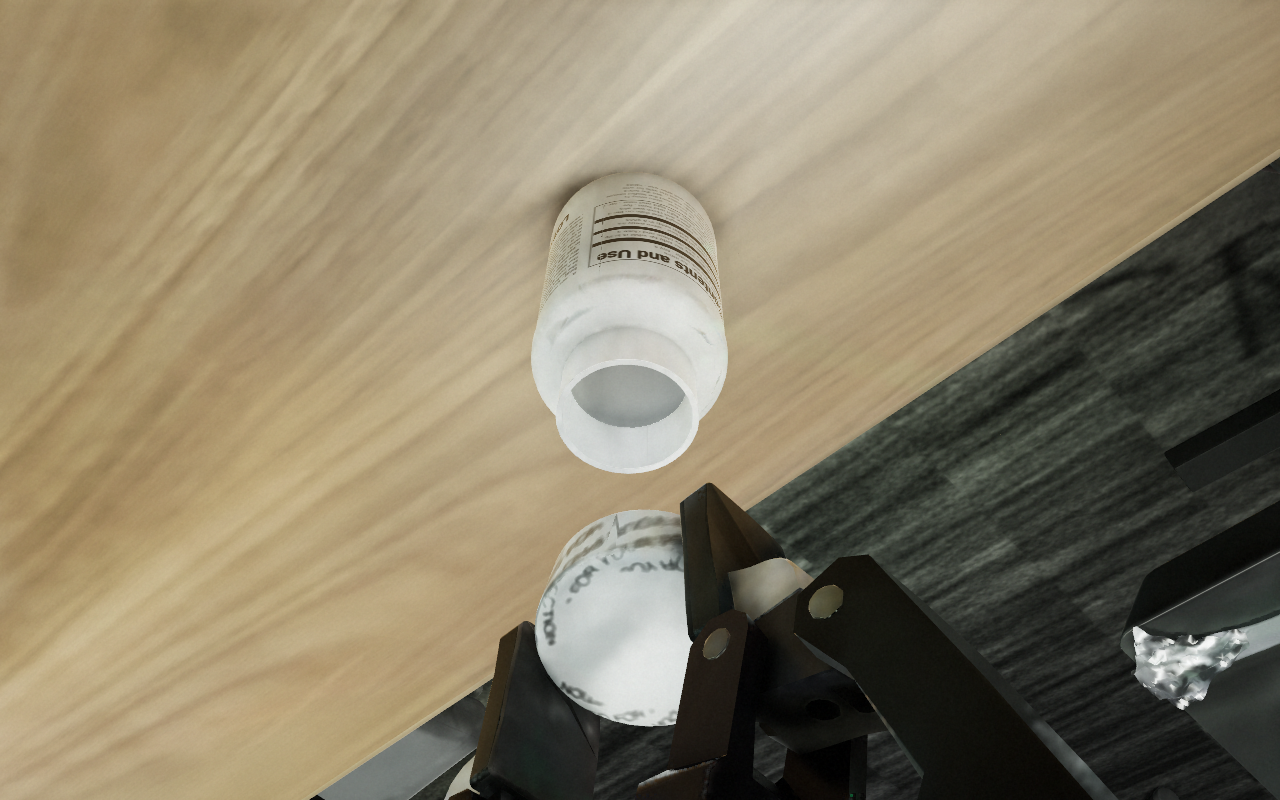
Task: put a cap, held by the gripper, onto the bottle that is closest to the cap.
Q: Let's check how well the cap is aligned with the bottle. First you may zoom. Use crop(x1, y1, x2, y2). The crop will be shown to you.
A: crop(460, 240, 950, 730)
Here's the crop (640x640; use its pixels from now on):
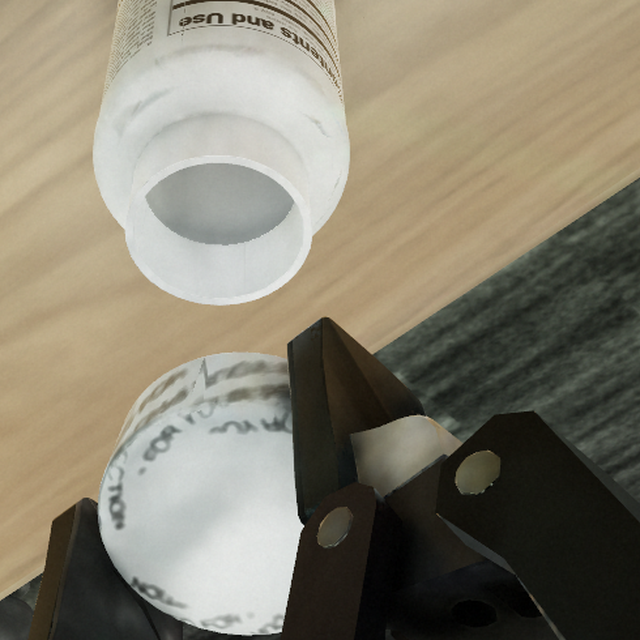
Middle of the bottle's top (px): (218, 234)
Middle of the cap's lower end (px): (249, 459)
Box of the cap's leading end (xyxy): [121, 347, 379, 563]
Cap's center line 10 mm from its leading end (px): (242, 499)
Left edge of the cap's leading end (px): (121, 449)
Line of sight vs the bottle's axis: 37 degrees
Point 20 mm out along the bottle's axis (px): (216, 312)
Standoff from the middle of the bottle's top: 36.0 mm
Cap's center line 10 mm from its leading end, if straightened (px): (249, 511)

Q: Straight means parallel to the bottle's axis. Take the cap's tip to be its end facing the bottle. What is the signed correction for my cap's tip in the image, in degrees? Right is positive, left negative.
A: -6°

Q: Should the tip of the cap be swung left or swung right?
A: It should be swung left.

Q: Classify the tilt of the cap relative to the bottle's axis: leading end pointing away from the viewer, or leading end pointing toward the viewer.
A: Away

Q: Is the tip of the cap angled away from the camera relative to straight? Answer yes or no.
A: yes

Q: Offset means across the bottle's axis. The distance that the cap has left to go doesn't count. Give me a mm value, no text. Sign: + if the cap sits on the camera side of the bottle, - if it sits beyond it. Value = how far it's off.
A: -15.1

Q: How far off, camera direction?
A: 15.1 mm too far from the camera.
